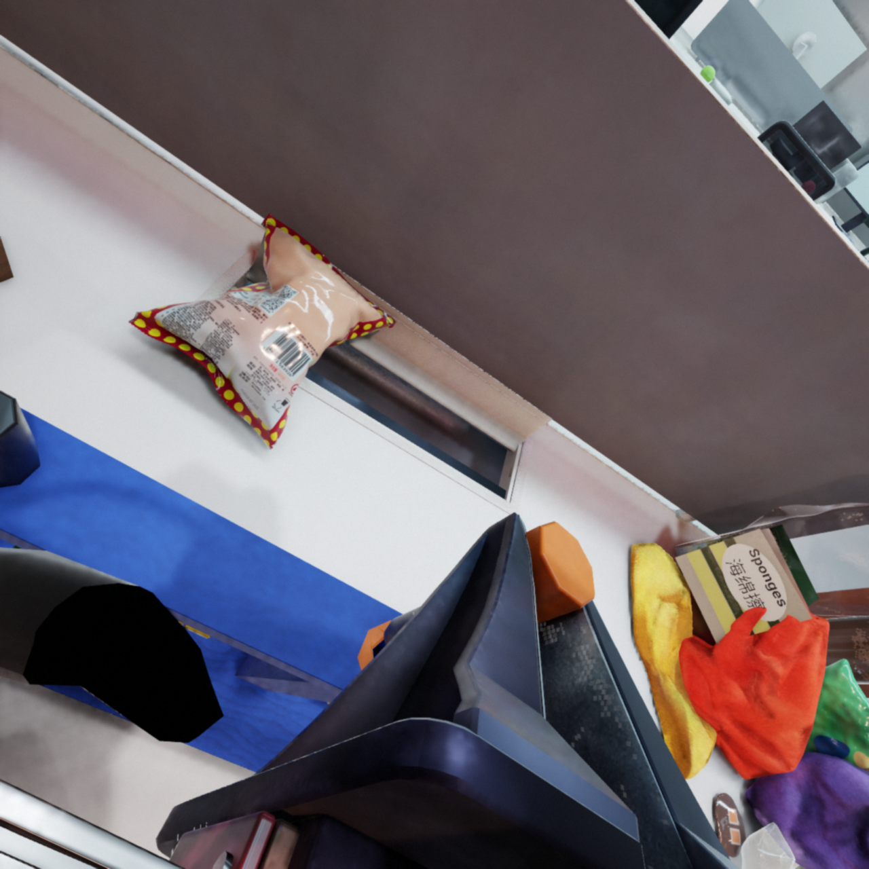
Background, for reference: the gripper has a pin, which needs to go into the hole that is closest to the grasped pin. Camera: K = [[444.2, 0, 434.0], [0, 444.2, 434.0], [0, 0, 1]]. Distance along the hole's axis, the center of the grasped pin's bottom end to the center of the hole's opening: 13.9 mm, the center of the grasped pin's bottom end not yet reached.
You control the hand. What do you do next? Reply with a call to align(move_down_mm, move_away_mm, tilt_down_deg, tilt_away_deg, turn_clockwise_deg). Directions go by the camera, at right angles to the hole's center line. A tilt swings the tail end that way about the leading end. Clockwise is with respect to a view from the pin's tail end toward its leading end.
align(5.8, 5.7, 11, -13, 0)

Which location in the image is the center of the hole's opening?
[389, 657]

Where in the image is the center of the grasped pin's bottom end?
[391, 637]

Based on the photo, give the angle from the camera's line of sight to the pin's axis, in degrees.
40°

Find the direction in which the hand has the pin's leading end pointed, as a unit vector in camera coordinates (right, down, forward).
[-0.66, 0.51, 0.55]

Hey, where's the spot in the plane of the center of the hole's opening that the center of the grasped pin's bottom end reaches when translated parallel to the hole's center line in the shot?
[374, 639]

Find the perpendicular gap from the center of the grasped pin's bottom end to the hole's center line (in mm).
8 mm
